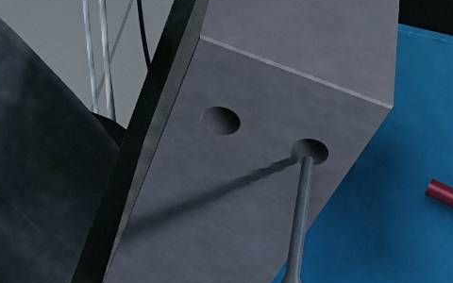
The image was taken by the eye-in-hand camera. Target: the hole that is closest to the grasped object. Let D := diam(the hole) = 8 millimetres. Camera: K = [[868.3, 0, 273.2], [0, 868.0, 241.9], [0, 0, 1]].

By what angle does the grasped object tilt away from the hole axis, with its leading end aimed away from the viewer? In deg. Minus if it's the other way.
-4

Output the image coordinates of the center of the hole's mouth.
(309, 152)

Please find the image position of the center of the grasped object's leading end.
(307, 159)

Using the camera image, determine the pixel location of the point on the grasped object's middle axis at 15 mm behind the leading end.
(299, 219)

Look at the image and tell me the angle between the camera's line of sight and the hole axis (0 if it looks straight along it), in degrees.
47

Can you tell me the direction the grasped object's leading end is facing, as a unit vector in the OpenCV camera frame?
[0.13, -0.83, 0.54]

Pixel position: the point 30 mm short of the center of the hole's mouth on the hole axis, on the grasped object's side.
(293, 270)

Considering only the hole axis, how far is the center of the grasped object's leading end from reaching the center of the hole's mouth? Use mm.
1.9 mm

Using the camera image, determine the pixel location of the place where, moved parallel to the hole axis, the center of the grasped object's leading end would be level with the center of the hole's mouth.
(308, 153)
